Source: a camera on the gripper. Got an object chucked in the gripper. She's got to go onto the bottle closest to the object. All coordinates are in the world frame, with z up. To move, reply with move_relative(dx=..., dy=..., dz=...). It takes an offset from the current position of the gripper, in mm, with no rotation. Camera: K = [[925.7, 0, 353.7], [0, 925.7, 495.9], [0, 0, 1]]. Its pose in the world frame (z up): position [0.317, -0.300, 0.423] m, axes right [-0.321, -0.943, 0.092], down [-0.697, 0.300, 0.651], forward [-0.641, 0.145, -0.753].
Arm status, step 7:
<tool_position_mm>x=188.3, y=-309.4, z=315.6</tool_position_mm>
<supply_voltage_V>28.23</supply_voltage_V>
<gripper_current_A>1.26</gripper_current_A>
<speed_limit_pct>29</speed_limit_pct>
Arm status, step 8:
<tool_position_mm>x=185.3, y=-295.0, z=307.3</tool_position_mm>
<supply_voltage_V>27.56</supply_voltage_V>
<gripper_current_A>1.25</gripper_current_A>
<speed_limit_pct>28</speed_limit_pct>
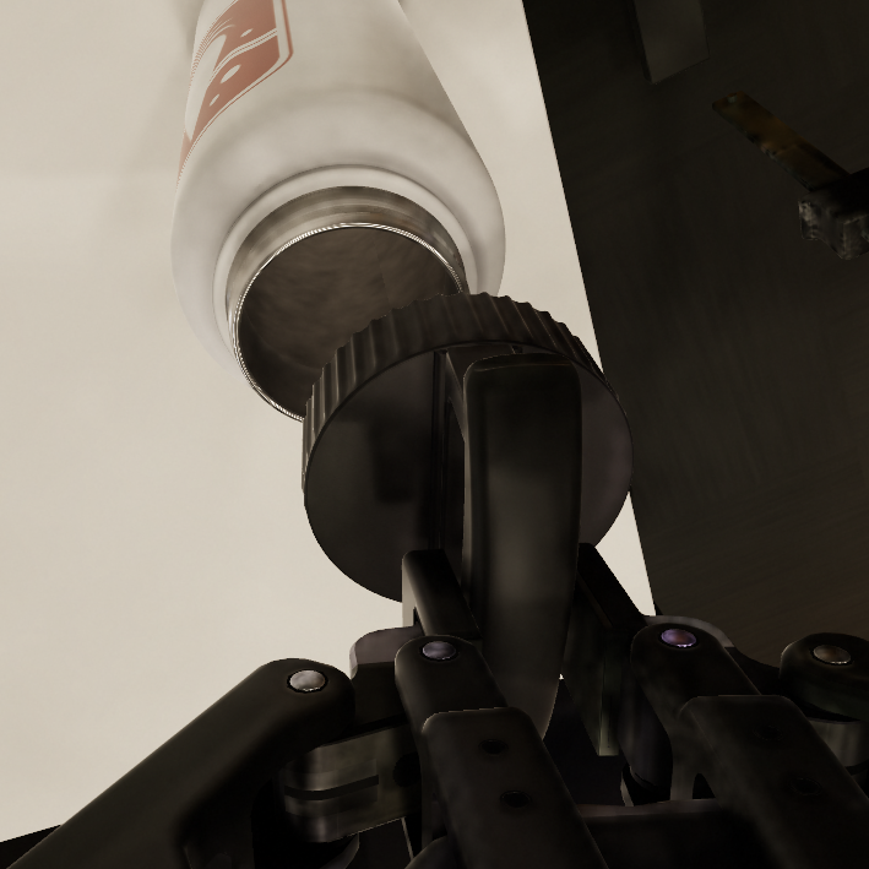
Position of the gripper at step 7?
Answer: x=188.3, y=-309.4, z=315.6

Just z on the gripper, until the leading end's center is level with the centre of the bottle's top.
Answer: move_relative(dx=0.0, dy=0.0, dz=-27.6)

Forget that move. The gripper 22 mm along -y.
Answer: move_relative(dx=0.0, dy=-22.0, dz=0.0)
